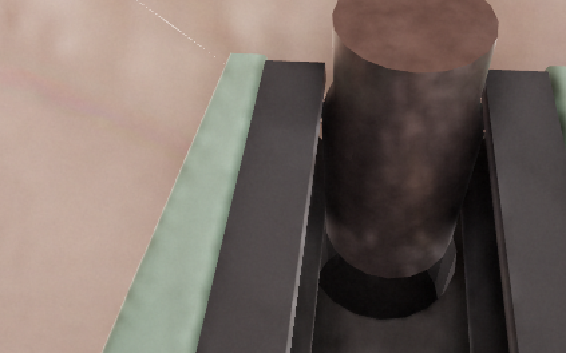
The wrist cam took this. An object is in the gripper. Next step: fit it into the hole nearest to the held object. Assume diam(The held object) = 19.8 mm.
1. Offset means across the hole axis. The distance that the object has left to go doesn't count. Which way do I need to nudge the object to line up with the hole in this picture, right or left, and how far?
Left, 0.6 mm

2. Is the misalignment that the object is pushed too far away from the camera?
Yes

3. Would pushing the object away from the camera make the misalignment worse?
Yes
